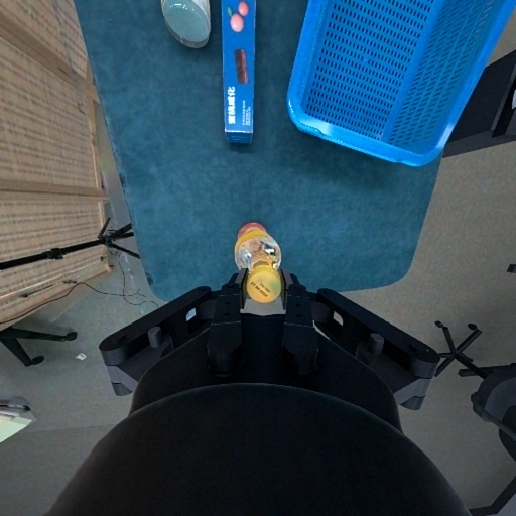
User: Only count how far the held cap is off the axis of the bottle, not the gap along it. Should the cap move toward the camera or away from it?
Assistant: away

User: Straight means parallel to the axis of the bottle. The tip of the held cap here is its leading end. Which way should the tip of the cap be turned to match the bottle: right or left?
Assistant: Left

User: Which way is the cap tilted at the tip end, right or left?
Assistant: Right

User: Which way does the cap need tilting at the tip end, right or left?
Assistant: Left
